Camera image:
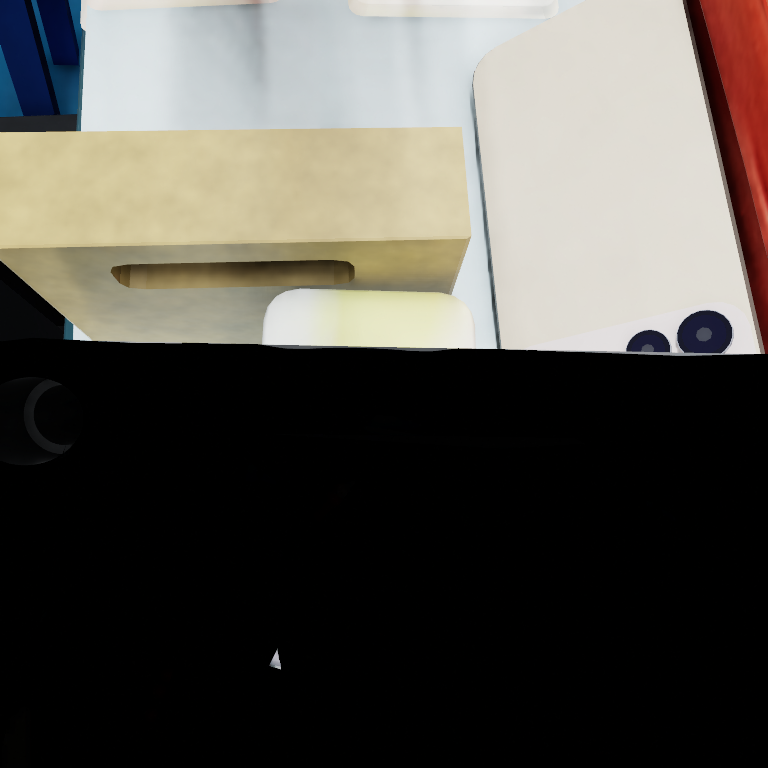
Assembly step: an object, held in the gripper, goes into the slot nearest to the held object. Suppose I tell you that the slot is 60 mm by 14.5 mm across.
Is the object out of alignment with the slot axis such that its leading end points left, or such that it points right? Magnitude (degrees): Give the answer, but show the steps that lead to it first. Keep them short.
Leading end at (370, 293)
10 mm back along its center line: (369, 328)
If it were straight, that would be at (372, 329)
The difference has a component of 2.1 px left
At about 3.84 px/mm, that's 2.1 / 3.84 = 0.5 mm
Its back end leans asin(0.5 / 10) = 3° that way, so its leading end points right
Answer: Right, 3°
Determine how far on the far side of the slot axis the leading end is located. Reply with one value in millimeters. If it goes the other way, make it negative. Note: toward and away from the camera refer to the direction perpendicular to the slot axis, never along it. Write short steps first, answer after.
Leading end at (370, 293), slot at (235, 275)
Gap along the axis ≈ 2.9 mm
Pushed straight in, it lands at (370, 283)
Its miss has a component of 7.3 px away from the camera
Scale that way ≈ 1.66 px/mm
Offset = 7.3 / 1.66 = 4.4 mm
Answer: 4.4
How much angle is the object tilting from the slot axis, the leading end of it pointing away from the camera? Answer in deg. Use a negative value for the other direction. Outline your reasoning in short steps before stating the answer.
If it were straight, the object would be seen about 66° from end-on
It's seen about 66° from end-on
Its back end leans 66 - 66 = 0°
Answer: 0
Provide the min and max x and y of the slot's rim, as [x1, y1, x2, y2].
[112, 259, 354, 289]
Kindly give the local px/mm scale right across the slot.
4.0
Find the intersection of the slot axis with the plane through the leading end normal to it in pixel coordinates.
(235, 285)
